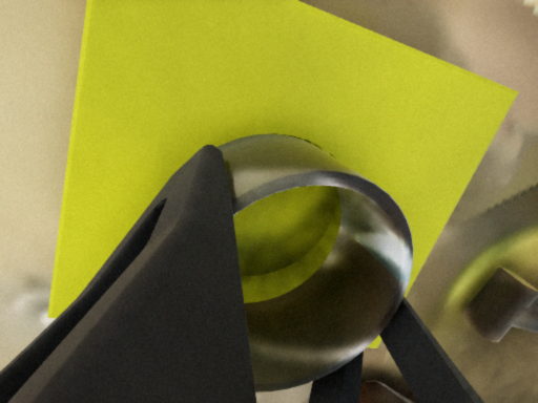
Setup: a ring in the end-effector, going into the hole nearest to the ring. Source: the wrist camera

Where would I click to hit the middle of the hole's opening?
(265, 230)
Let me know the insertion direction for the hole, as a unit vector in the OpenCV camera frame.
[-0.20, -0.42, 0.89]
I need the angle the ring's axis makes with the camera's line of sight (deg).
33°
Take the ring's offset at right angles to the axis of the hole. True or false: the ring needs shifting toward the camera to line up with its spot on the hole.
False
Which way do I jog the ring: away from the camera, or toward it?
away
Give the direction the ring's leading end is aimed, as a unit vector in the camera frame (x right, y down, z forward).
[-0.30, -0.39, 0.87]
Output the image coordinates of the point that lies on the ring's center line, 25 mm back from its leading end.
(293, 283)
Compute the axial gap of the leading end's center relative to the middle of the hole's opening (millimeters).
4.1 mm
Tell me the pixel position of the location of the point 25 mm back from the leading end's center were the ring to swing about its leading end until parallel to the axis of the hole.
(282, 286)
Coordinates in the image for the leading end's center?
(261, 231)
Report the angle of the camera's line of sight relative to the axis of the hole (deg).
32°
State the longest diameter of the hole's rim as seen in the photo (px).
199 px
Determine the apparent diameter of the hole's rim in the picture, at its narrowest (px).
170 px
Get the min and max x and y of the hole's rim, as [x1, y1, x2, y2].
[163, 134, 358, 308]
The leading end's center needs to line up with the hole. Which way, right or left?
right
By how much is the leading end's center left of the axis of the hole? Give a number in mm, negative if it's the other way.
1.1
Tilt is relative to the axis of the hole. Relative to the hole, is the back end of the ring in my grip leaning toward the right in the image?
Yes
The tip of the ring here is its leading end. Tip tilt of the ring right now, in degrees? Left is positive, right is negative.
+6°
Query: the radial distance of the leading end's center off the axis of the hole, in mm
3.1 mm
